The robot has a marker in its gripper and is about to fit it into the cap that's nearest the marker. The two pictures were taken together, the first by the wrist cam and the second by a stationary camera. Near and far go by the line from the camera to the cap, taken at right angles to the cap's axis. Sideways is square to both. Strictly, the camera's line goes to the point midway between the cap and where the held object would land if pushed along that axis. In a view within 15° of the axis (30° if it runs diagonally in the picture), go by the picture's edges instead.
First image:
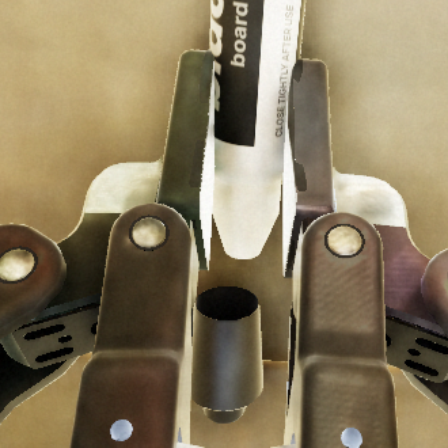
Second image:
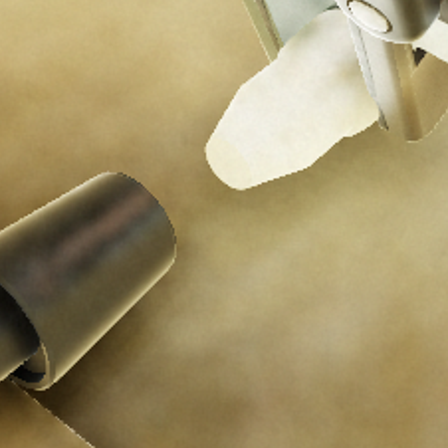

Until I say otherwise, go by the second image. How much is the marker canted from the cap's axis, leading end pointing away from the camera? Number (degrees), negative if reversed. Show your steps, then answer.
Leading end at [228, 164]
20 mm back along its center line: [319, 89]
If it were straight, that would be at [315, 96]
The difference has a component of 7.4 px toward the camera
At about 4.82 px/mm, that's 7.4 / 4.82 = 1.5 mm
Its back end leans asin(1.5 / 20) = 4° that way, so its leading end points away from the camera
Answer: 4
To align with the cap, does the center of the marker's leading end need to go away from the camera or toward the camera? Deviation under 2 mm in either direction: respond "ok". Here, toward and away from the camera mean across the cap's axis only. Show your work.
The second image: leading end at [228, 164], cap at [132, 222]
The first image: leading end at [242, 249], cap at [227, 304]
Let g be the gap along the axis, d the offset away from the second image's camera, and s the offset downward in the second image
s ≈ 1.6 mm
In the second image it looks 14.9 mm out along the axis: 0.86 g - 0.52 d = 14.9
In the first image it looks 11.8 mm out along the axis: 0.84 g + 0.46 d + 0.27 s = 11.8
Solving: g = 15.3 mm, d = -3.3 mm
Answer: away
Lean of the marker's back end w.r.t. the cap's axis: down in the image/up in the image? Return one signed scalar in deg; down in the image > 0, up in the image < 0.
-1
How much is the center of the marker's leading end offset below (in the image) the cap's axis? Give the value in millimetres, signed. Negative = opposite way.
1.6
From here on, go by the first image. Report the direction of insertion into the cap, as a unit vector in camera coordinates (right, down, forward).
[-0.06, 0.94, 0.35]
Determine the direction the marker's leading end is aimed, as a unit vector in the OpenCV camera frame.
[-0.09, 0.91, 0.41]
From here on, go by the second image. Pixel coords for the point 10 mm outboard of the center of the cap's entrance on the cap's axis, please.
[183, 183]
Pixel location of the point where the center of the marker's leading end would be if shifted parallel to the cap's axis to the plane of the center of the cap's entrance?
[151, 224]
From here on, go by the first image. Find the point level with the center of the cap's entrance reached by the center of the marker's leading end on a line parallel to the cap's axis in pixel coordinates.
[240, 309]
